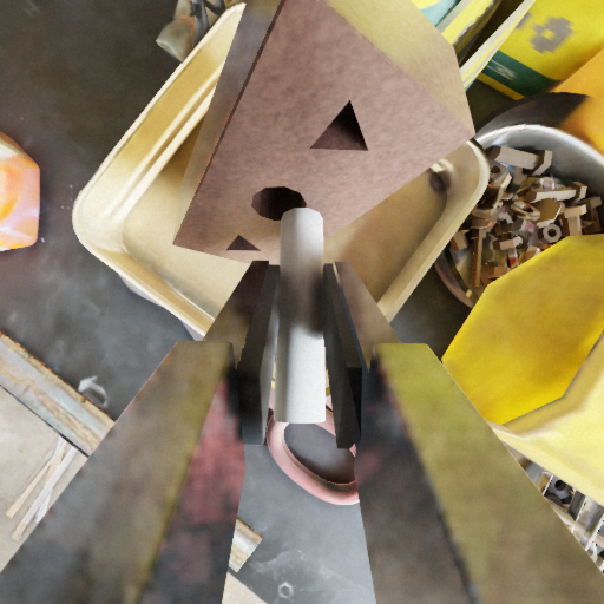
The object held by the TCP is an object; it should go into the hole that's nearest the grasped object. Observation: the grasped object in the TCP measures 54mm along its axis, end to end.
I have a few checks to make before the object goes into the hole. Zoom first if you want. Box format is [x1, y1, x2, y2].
[170, 120, 410, 360]
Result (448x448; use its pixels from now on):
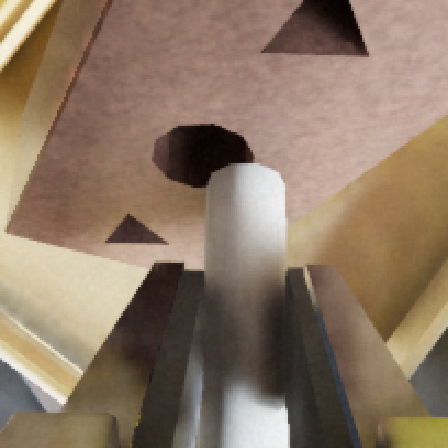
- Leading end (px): (245, 186)
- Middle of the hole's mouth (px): (202, 158)
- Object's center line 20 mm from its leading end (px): (244, 306)
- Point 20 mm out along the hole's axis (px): (200, 284)
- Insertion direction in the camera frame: [-0.01, -0.95, 0.31]
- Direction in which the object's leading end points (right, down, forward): [0.01, -0.96, 0.29]

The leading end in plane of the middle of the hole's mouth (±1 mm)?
Yes
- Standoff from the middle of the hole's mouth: 1 mm
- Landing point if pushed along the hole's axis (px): (245, 182)

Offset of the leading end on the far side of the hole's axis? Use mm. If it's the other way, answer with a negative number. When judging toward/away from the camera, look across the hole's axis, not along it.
6

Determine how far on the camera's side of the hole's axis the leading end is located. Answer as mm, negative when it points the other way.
-6

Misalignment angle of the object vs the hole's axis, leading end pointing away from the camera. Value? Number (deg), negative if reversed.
-1
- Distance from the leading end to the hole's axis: 9 mm
